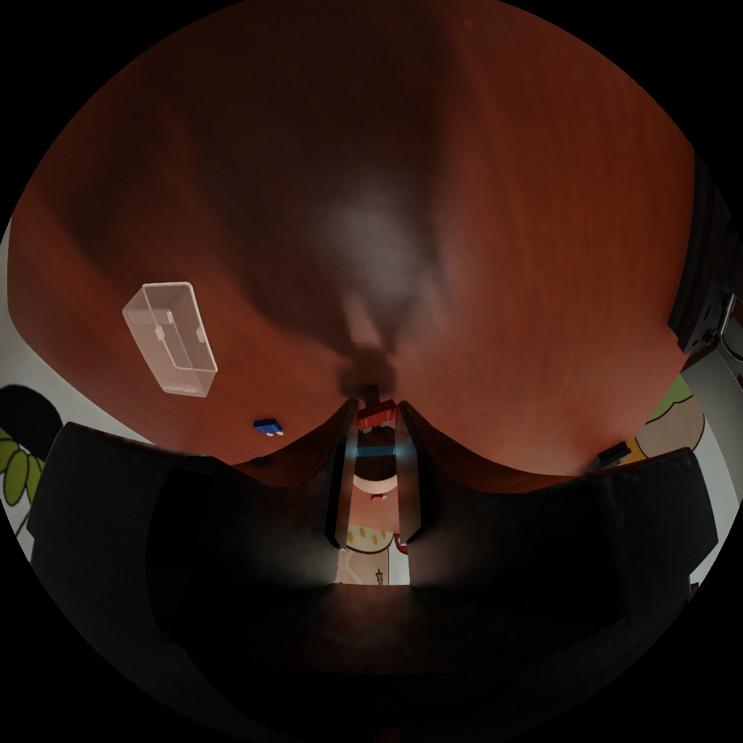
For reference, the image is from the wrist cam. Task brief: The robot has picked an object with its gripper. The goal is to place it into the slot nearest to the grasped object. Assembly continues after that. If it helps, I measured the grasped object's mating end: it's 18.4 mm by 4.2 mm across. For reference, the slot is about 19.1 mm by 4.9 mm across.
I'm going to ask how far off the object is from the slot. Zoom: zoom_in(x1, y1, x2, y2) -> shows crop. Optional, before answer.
zoom_in(330, 370, 430, 470)
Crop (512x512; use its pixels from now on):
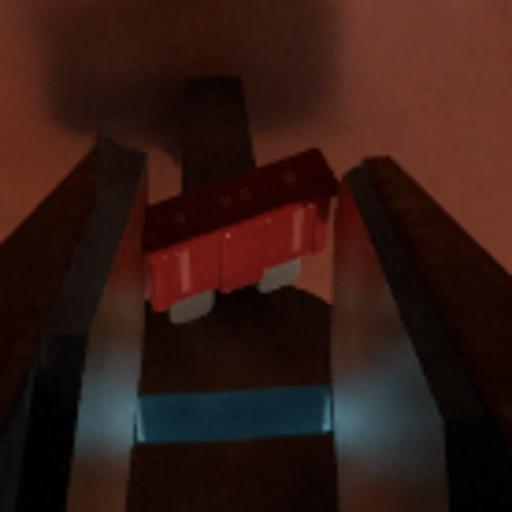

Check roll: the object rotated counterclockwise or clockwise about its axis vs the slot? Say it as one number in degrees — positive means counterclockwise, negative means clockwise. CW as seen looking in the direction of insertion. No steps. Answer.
20

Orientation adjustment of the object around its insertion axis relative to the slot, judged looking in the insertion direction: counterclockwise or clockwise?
clockwise

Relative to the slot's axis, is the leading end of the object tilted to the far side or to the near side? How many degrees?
1° to the far side

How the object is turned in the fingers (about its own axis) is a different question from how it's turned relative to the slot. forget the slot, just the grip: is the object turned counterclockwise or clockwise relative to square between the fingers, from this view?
counterclockwise

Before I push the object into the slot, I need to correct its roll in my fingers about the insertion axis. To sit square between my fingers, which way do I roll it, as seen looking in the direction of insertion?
Clockwise

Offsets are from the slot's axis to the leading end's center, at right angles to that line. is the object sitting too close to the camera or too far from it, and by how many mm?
too far from the camera, 12.8 mm

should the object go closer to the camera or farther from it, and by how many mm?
closer to the camera, 12.8 mm

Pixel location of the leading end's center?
[234, 301]

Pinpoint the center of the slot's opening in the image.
[233, 415]

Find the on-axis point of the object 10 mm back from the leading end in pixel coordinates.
[234, 252]

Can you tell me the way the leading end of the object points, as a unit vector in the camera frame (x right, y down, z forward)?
[0.01, 0.66, 0.75]

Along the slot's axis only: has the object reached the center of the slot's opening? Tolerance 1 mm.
Yes

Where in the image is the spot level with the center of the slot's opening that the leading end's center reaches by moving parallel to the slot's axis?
[234, 302]

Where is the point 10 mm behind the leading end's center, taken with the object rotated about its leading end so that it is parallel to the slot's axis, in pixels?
[232, 251]
